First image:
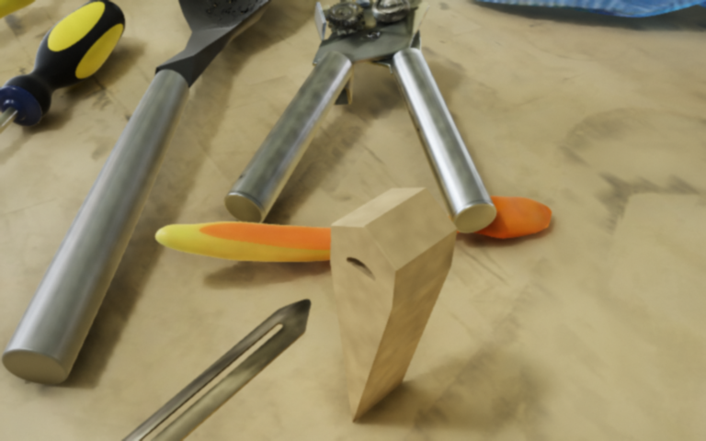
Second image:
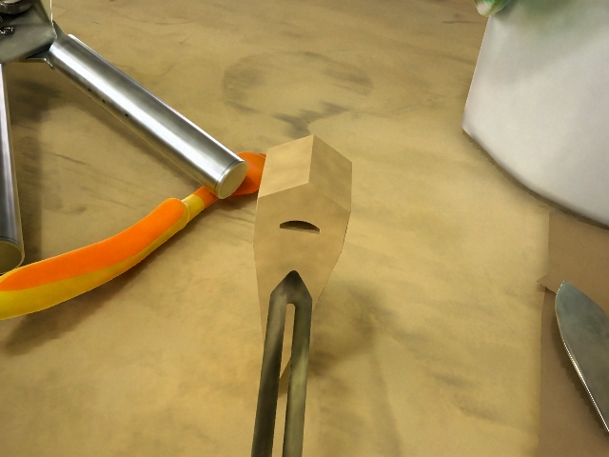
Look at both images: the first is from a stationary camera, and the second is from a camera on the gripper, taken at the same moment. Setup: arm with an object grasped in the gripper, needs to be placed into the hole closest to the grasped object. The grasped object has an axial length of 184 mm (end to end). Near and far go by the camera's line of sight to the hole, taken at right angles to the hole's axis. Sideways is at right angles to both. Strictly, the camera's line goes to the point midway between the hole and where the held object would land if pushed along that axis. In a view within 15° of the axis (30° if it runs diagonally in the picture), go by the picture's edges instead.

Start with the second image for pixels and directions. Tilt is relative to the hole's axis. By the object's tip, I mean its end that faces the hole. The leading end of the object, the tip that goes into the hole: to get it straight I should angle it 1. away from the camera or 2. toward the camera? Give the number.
1
